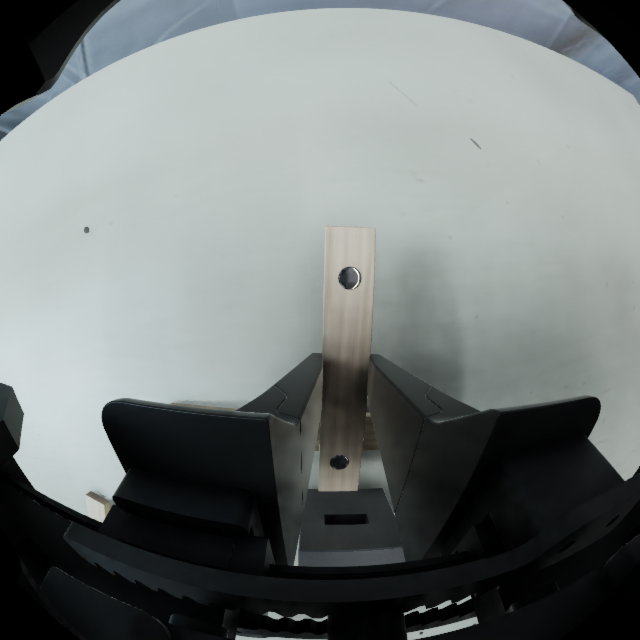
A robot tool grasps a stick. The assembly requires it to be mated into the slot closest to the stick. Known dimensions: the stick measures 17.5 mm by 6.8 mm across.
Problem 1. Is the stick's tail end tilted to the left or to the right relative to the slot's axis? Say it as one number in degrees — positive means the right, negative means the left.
+1
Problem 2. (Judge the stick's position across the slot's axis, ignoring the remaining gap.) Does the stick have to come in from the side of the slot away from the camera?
Yes
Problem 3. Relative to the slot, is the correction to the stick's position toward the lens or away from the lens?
Toward the lens
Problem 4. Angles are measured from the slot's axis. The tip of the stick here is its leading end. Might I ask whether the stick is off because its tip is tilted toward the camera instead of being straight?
No
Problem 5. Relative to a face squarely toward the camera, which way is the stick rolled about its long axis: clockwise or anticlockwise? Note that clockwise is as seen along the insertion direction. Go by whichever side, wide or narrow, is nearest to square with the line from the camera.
Anticlockwise
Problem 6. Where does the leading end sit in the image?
(337, 487)
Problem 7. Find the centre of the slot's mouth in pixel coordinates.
(346, 519)
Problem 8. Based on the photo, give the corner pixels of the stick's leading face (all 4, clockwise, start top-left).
(318, 482), (356, 482), (357, 491), (318, 491)
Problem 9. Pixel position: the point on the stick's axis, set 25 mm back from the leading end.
(340, 443)
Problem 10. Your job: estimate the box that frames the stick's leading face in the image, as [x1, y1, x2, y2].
[318, 482, 357, 491]
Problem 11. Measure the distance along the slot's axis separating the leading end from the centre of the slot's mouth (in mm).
12.7
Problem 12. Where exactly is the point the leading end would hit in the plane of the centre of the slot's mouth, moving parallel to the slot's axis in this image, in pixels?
(336, 509)
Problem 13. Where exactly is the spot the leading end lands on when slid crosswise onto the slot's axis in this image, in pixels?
(348, 496)
